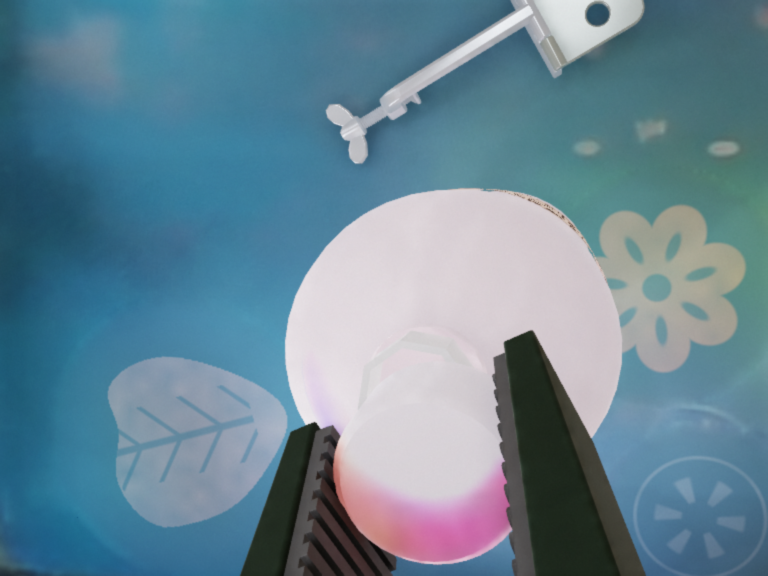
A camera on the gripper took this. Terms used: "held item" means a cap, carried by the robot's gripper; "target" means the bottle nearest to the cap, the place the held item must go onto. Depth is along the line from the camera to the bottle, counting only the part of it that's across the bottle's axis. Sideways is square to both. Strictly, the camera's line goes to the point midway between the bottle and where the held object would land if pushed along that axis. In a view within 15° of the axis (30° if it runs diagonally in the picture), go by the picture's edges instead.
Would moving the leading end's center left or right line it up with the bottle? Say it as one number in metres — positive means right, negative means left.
-0.008

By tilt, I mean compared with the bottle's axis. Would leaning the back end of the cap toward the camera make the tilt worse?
No

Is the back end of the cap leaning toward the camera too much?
No
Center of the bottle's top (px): [414, 398]
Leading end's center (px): [442, 442]
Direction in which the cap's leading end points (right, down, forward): [0.21, -0.18, 0.96]
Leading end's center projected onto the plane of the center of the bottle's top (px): [459, 404]
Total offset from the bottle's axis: 0.009 m
